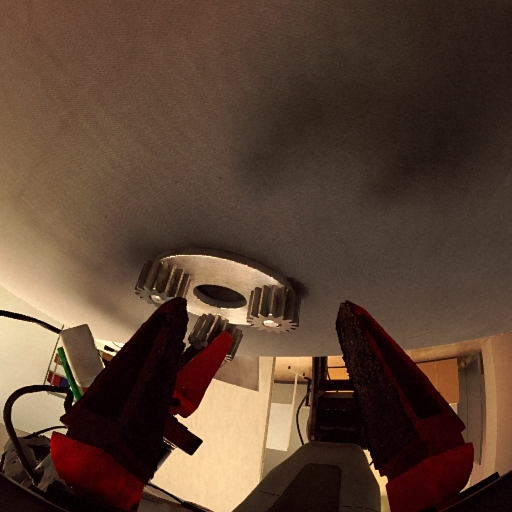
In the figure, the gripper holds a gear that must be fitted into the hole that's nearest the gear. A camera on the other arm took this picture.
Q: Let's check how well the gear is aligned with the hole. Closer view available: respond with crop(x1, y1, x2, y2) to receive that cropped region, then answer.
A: crop(170, 240, 300, 370)
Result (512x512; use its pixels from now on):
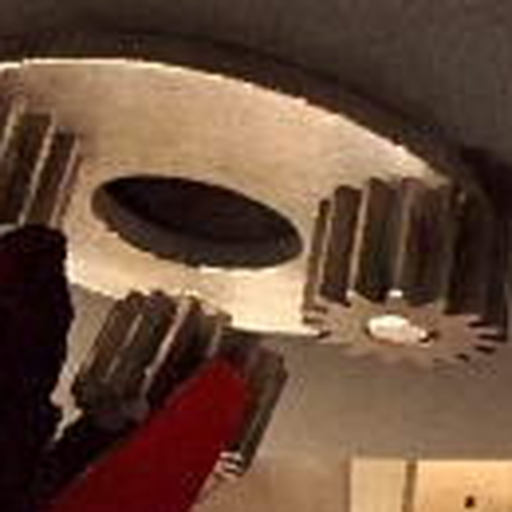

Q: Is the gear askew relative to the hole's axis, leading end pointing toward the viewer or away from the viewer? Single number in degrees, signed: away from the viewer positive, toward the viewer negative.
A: 5

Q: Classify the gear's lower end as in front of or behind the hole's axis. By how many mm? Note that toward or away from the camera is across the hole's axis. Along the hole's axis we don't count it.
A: Can't tell exactly from this view: somewhere between 1.0 mm in front and 9.0 mm behind. I'd look again from closer, or from another side.

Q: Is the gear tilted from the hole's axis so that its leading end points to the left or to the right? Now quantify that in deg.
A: Right, 12 deg
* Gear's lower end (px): (202, 340)
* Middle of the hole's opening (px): (195, 228)
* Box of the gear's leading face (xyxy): [118, 287, 289, 388]
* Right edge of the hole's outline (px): (300, 252)
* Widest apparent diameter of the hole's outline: 215 px
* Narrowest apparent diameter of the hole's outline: 85 px
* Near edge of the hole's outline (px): (204, 182)
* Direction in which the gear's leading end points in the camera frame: [0.34, -0.71, 0.62]
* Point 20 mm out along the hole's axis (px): (176, 306)
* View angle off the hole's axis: 67 deg
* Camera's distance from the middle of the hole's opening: 24.5 cm
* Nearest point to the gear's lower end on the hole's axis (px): (171, 330)
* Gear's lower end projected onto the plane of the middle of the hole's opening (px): (224, 238)
